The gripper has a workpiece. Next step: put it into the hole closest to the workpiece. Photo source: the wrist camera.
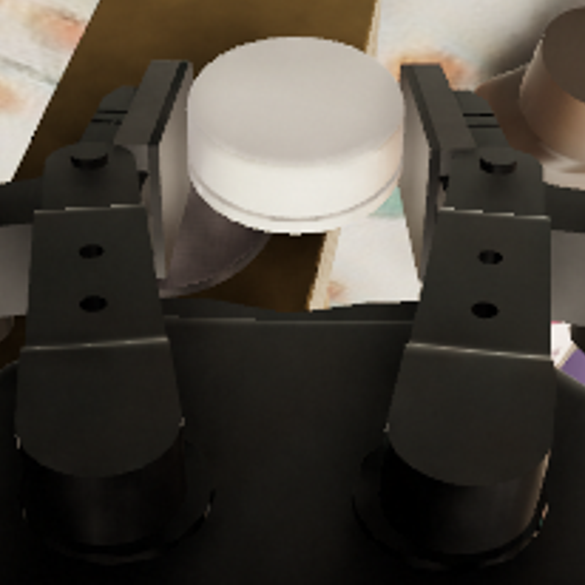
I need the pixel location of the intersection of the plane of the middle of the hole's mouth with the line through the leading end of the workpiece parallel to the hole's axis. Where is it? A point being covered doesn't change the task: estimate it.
(295, 187)

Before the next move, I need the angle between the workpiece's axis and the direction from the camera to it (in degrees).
49

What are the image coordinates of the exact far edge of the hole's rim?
(160, 109)

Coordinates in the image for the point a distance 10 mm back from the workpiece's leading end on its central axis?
(295, 113)

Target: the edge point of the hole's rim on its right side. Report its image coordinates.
(272, 181)

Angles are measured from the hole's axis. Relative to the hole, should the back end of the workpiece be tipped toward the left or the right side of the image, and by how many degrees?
Toward the left side, 3 degrees

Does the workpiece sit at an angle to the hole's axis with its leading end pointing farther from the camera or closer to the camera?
Closer

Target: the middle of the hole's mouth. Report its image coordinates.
(164, 193)

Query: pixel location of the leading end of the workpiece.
(295, 158)
